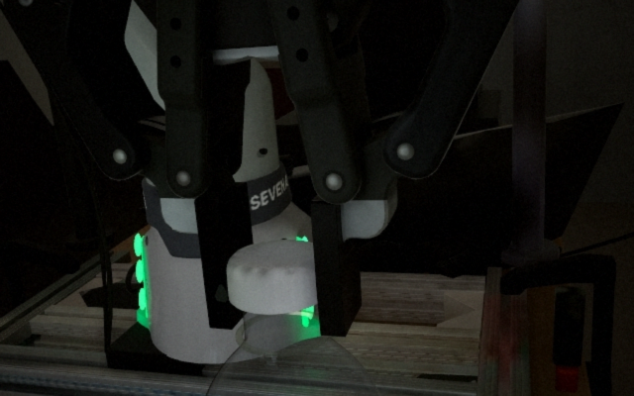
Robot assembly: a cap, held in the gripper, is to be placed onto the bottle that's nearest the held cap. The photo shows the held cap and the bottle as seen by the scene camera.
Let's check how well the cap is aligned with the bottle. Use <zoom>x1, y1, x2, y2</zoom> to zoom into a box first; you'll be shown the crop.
<zoom>200, 200, 380, 380</zoom>
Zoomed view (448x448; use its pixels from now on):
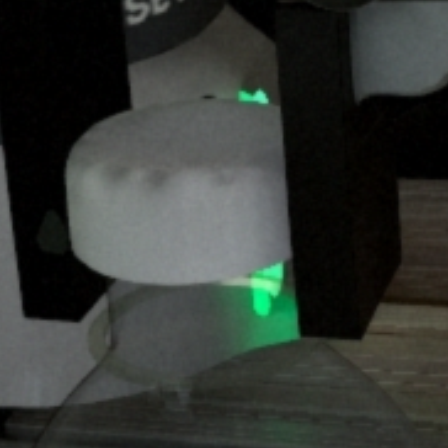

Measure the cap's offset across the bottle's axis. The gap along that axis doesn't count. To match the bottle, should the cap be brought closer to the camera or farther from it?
Farther

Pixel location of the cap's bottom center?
[197, 231]

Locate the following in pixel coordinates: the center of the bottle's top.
[200, 243]

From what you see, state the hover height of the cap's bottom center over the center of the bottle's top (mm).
2.3 mm

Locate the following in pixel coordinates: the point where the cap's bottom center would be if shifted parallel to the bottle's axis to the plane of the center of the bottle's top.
[199, 250]
